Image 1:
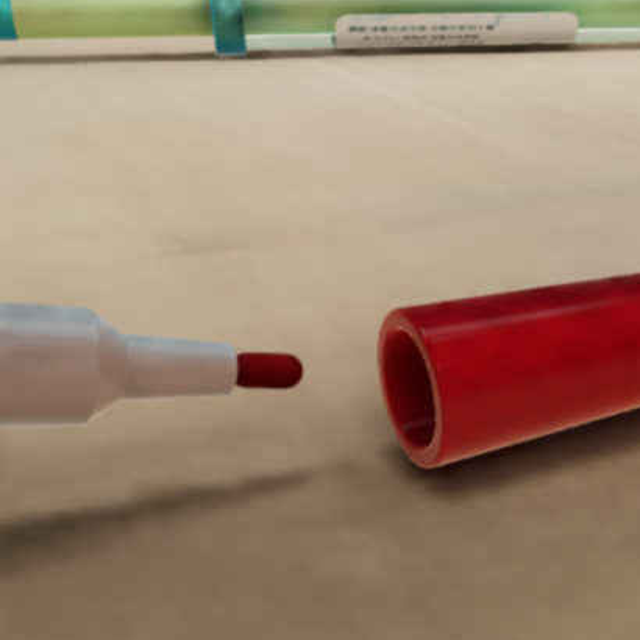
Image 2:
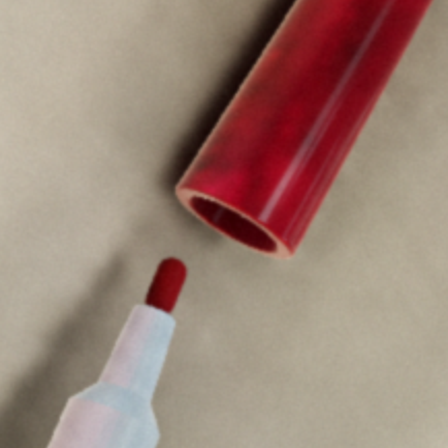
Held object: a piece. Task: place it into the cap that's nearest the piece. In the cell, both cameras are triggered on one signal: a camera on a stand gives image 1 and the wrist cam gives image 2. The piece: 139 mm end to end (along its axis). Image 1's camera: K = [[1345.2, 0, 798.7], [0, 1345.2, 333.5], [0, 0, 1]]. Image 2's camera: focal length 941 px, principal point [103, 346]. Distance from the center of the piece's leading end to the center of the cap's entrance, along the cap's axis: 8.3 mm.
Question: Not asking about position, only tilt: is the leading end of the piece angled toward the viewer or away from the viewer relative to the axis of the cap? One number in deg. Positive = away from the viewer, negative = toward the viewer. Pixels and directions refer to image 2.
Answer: 10

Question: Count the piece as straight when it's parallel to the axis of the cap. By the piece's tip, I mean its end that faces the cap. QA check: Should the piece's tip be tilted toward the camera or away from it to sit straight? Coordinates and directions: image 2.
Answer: The tip should be tilted 10° toward the camera.

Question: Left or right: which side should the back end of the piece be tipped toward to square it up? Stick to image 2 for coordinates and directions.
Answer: Left

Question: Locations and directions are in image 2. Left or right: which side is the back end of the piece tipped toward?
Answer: Right

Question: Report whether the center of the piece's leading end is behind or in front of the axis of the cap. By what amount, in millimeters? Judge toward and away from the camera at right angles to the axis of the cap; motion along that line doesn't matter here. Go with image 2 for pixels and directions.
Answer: 6.2 mm in front

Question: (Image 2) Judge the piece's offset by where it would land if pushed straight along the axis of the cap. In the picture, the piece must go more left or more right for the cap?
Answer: More right

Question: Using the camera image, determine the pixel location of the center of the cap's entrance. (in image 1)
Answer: [408, 389]

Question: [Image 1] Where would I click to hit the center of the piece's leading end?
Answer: [301, 371]

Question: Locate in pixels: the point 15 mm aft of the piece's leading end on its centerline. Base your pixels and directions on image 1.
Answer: [142, 367]

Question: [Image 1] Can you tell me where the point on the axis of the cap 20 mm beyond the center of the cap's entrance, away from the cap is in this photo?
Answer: [204, 434]

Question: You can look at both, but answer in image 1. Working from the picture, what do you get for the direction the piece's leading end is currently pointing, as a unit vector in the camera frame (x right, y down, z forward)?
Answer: [0.77, 0.04, 0.64]

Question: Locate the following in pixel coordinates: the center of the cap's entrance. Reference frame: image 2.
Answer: [232, 224]

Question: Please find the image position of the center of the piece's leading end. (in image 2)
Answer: [176, 259]

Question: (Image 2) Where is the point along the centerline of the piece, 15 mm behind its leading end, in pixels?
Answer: [130, 377]

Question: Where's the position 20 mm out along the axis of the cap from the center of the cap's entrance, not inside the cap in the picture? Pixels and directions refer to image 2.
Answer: [150, 363]

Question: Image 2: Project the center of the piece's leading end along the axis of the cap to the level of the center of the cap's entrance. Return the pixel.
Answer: [213, 199]

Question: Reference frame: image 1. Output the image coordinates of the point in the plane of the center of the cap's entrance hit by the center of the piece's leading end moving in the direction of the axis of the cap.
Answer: [380, 355]
